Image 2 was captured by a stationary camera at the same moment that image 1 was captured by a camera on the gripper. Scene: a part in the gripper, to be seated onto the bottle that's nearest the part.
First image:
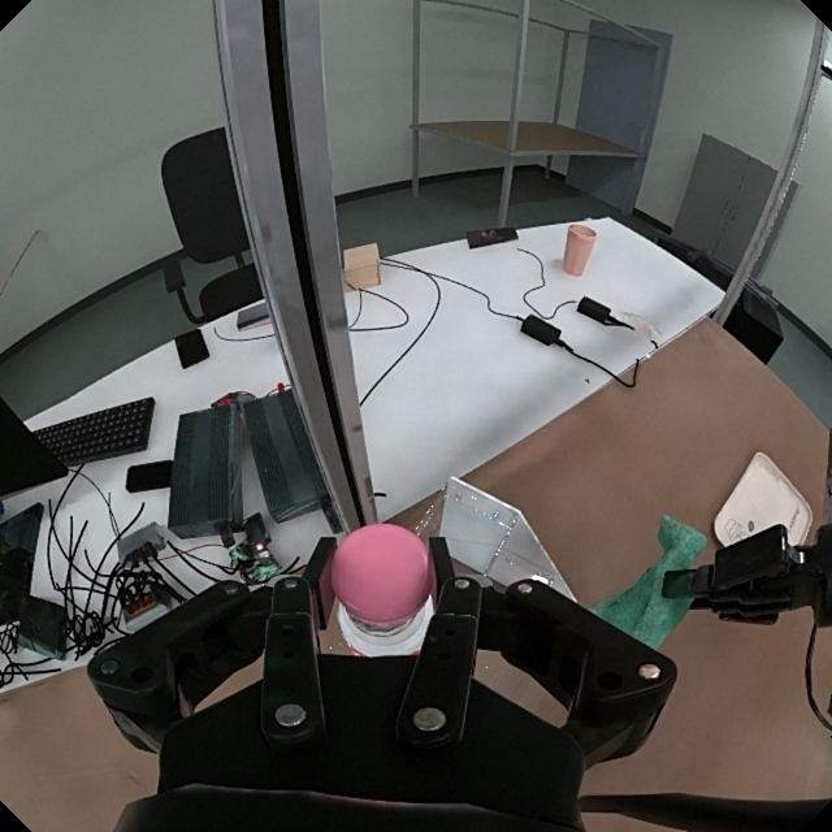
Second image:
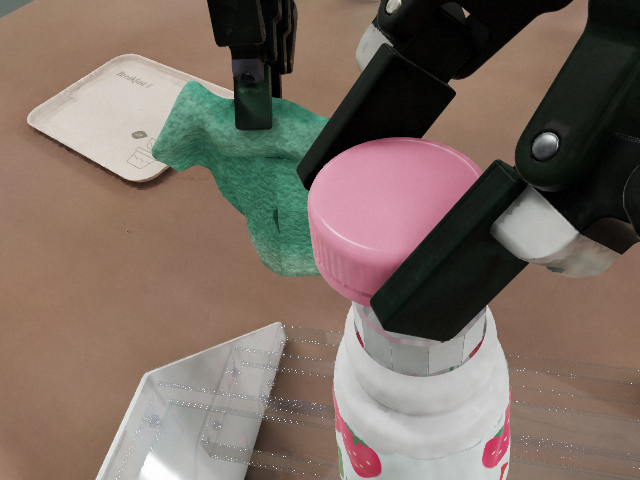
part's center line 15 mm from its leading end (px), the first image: (381, 571)
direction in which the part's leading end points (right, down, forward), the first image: [-0.02, 0.59, 0.81]
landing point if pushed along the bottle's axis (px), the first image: (386, 588)
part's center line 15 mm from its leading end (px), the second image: (398, 193)
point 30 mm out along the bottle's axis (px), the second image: (418, 204)

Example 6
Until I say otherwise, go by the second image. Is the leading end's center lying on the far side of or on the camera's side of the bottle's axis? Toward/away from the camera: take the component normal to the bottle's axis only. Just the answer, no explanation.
far side

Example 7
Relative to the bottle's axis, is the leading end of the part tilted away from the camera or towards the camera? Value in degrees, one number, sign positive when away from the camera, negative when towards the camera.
-1
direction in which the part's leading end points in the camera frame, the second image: [0.09, 0.68, 0.73]
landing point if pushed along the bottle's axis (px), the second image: (400, 284)
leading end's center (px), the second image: (398, 241)
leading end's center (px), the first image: (383, 579)

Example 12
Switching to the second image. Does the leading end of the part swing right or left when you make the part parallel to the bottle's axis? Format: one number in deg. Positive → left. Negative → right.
-2

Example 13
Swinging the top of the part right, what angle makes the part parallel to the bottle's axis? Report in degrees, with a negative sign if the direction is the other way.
-2
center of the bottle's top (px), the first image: (379, 596)
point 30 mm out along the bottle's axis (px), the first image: (373, 580)
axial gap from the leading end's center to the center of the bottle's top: 17 mm
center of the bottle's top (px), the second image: (418, 287)

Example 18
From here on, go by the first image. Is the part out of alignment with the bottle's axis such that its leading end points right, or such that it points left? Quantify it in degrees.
left, 1 degree
